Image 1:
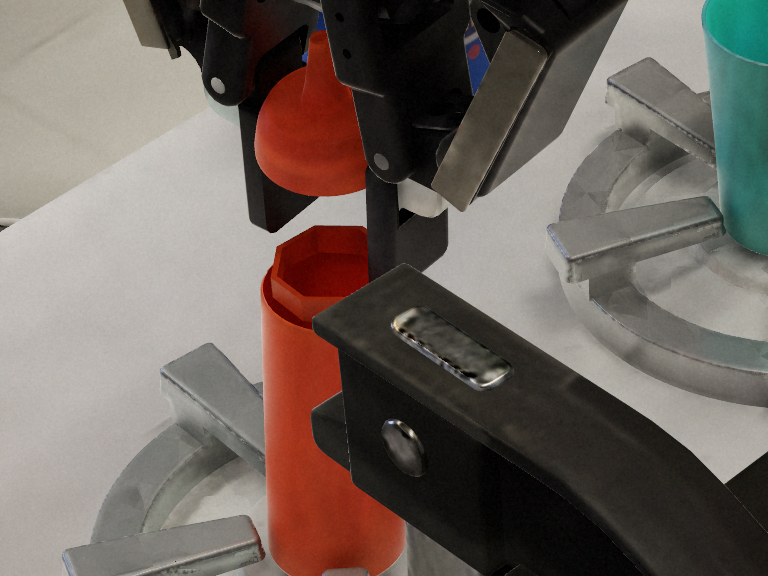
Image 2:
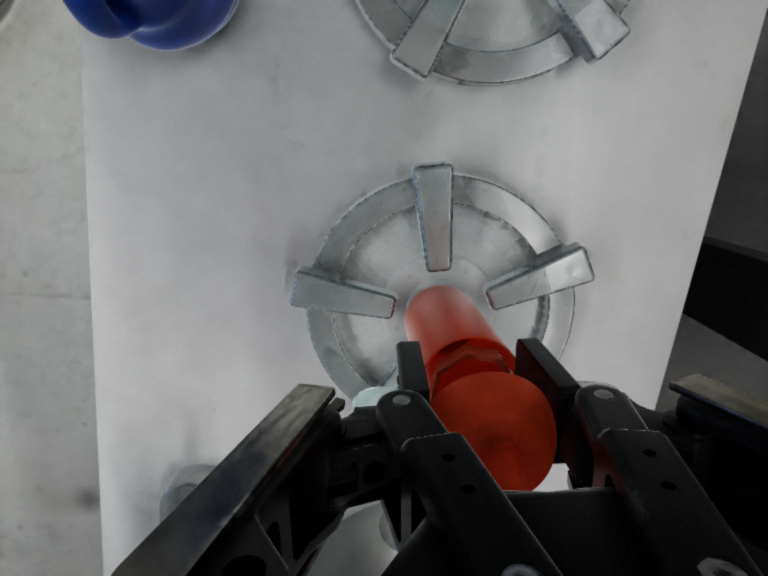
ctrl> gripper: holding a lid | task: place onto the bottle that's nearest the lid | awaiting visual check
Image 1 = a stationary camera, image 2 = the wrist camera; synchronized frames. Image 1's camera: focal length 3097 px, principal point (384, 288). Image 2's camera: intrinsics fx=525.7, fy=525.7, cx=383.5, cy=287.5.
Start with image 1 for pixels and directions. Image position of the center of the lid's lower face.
(332, 143)
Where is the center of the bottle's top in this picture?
(332, 262)
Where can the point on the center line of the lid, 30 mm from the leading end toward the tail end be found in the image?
(315, 45)
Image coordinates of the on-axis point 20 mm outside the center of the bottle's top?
(325, 194)
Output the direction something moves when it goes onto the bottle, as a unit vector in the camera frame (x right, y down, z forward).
[0.07, 0.77, 0.64]
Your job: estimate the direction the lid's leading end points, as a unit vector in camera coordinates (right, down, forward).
[0.11, 0.69, 0.72]
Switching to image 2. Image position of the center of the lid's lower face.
(486, 428)
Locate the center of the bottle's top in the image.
(475, 395)
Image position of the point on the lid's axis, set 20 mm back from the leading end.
(503, 483)
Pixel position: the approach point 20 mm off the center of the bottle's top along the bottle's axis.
(486, 428)
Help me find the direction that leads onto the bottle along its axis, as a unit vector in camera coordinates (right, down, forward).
[0.01, -0.27, 0.96]
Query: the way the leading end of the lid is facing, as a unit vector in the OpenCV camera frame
[-0.03, -0.38, 0.92]
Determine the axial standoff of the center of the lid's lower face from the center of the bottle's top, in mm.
30 mm
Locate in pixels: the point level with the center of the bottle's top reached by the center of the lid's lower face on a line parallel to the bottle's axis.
(469, 378)
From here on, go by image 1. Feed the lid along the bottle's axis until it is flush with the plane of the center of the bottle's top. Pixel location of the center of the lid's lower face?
(342, 246)
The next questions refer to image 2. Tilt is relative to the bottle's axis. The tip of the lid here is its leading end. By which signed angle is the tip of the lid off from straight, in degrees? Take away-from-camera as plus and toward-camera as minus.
-7.0°
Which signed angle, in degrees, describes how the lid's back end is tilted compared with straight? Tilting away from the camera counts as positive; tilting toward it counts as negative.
+7.0°
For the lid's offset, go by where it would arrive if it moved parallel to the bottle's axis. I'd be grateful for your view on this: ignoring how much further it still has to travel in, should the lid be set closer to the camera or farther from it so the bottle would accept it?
farther
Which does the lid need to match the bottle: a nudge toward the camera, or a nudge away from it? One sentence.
It needs a nudge away from the camera.
